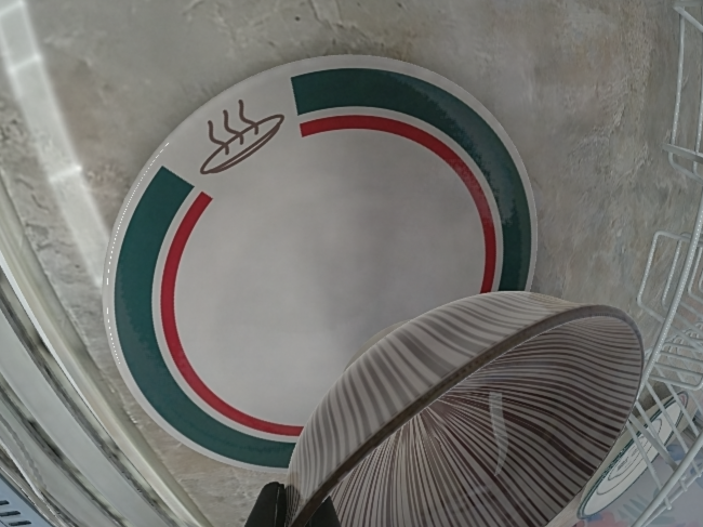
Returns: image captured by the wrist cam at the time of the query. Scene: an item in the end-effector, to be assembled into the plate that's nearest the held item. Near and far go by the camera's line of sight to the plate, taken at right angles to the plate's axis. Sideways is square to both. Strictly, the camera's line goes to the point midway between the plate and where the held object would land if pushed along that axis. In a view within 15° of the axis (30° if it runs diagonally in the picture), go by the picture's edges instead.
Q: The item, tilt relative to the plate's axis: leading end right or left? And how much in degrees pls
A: left, 1.1°
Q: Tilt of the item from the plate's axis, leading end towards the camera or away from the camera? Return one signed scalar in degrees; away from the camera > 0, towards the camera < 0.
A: 0.4
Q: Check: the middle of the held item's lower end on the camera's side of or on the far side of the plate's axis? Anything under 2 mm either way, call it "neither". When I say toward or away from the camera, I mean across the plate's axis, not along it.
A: far side
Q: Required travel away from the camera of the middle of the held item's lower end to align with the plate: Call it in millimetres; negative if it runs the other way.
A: -17.3
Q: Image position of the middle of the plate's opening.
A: (356, 313)
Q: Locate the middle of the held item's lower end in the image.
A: (401, 377)
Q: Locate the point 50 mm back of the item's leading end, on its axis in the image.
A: (479, 481)
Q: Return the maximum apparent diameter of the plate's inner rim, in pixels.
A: 441 px
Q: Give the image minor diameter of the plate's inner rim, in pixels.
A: 375 px
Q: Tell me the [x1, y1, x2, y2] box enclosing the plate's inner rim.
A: [113, 67, 532, 469]
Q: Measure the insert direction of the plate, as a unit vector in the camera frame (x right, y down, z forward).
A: [-0.22, -0.38, 0.90]
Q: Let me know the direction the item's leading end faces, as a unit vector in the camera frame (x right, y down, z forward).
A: [-0.23, -0.36, 0.90]
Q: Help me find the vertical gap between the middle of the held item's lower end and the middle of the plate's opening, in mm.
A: 22.7 mm
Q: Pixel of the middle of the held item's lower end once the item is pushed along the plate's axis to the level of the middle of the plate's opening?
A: (375, 342)
